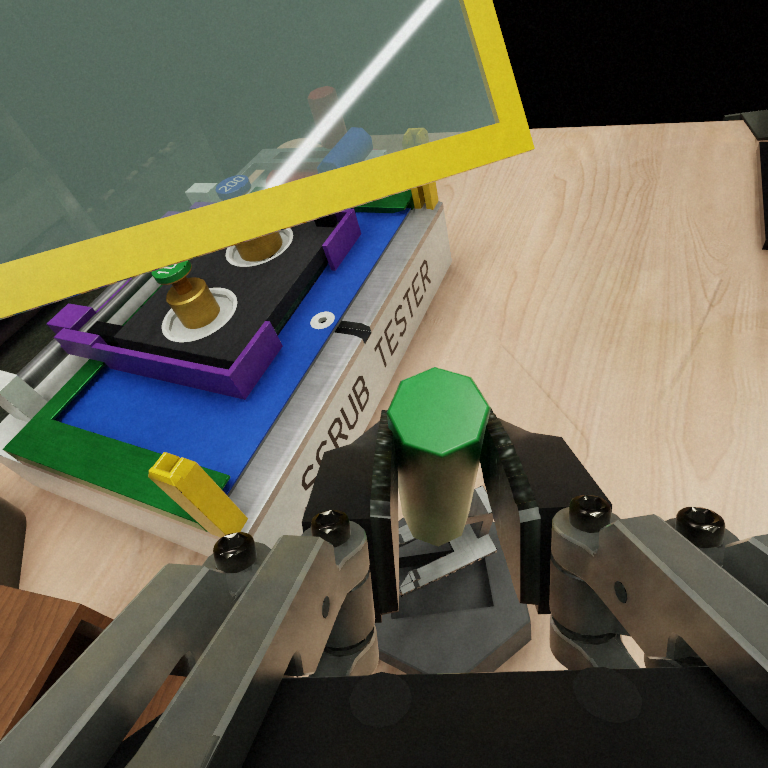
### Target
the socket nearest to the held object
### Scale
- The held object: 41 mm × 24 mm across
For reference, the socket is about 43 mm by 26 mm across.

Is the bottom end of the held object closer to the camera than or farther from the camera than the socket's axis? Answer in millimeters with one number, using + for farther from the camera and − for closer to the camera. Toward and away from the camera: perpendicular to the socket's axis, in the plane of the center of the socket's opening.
2.8

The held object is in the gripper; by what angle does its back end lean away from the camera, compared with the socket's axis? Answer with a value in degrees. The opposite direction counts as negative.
-12

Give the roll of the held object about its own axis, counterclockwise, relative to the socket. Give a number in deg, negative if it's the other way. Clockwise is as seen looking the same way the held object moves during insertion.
19

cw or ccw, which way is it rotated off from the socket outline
ccw

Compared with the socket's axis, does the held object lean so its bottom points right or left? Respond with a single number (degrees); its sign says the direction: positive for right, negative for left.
-5

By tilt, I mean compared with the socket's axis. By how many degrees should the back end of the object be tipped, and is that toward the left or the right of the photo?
5°, toward the left.

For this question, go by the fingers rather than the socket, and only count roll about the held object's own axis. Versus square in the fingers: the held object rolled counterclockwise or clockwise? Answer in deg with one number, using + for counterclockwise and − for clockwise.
22

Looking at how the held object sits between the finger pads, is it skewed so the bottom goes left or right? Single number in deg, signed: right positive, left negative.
0

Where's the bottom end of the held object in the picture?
(436, 545)

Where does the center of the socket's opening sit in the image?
(438, 581)

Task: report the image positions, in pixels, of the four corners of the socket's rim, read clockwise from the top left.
(387, 559), (482, 545), (493, 606), (391, 619)

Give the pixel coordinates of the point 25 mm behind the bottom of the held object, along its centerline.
(436, 528)

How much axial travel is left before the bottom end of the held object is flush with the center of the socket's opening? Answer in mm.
27.4 mm

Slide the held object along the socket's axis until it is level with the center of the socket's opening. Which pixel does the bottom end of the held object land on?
(445, 571)

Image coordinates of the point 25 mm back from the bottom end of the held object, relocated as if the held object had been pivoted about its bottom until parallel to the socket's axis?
(425, 517)

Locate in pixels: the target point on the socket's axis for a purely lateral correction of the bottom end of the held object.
(428, 556)
